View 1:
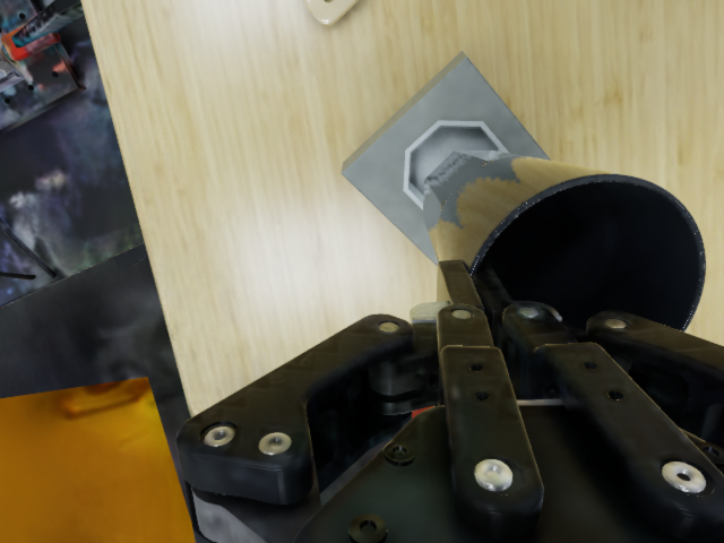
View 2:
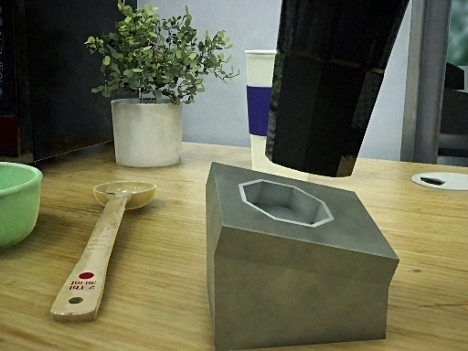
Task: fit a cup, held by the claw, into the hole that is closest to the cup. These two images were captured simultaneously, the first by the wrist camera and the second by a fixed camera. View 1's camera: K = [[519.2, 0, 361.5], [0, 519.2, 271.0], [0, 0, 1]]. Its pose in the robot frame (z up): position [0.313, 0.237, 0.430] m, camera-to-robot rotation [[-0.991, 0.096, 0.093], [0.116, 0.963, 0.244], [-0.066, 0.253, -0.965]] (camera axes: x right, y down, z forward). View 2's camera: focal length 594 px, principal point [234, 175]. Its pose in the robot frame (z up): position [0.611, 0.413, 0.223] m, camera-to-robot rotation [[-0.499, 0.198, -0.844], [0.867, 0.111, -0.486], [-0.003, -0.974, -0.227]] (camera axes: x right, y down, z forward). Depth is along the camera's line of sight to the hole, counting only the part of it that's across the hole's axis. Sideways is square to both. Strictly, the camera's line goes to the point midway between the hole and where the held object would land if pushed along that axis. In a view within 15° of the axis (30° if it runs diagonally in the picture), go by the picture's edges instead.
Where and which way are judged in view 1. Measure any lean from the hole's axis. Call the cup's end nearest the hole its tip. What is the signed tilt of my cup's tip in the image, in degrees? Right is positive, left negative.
-10°

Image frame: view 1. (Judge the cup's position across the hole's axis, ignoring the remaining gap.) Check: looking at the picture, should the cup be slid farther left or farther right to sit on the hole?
Farther left

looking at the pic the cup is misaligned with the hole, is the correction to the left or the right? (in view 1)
to the left

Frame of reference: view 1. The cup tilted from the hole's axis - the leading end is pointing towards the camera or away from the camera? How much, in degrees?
6° away

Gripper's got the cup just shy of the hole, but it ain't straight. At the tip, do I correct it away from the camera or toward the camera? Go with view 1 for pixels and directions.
Toward

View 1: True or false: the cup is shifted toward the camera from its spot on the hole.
False

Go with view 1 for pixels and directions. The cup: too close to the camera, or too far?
Too far
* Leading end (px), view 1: [468, 197]
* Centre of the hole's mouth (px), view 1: [455, 172]
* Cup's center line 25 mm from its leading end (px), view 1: [482, 209]
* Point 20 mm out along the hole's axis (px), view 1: [459, 185]
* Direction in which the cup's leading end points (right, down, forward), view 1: [-0.09, -0.38, 0.92]
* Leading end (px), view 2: [306, 167]
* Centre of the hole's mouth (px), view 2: [285, 201]
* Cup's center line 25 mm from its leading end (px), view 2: [316, 127]
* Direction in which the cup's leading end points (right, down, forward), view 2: [-0.20, 0.96, 0.18]
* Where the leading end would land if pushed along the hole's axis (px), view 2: [294, 203]
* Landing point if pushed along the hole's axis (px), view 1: [461, 179]

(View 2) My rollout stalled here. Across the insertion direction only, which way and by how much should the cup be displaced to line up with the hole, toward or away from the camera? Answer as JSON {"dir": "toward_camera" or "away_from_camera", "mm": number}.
{"dir": "toward_camera", "mm": 2.0}
